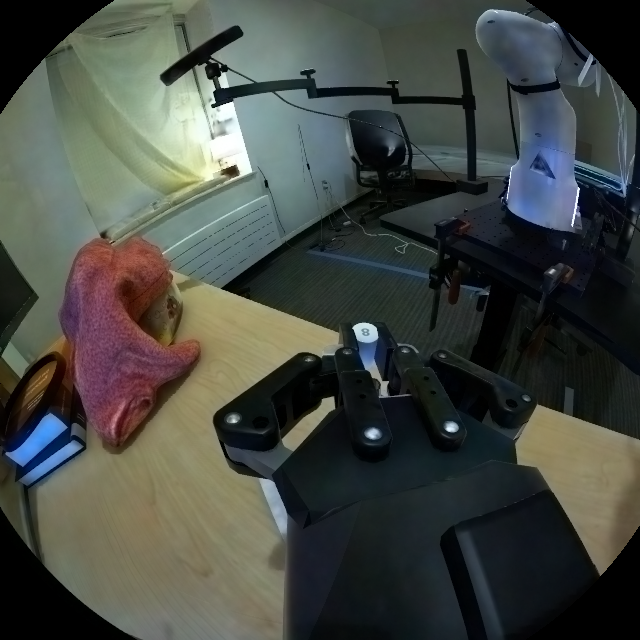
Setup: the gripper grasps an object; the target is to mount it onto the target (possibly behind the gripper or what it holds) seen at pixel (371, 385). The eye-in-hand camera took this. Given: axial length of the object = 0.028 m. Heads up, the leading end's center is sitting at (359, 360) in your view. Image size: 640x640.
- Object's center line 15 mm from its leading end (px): (362, 345)
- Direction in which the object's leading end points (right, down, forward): [-0.01, 0.73, 0.69]
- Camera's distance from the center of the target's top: 18.8 cm
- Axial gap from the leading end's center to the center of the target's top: 19.3 mm
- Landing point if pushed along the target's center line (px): (361, 377)
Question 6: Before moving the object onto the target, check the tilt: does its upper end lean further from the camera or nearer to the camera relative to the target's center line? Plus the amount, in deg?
2 degrees nearer
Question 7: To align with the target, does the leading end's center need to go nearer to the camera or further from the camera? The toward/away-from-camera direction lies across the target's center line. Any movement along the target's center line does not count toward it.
Nearer
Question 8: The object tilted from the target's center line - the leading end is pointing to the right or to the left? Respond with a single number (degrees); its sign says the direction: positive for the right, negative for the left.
-12
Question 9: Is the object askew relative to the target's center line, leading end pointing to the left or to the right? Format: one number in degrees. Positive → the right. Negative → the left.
-12
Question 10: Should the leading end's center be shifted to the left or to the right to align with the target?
Right
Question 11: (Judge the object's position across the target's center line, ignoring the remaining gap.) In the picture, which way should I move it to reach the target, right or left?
right
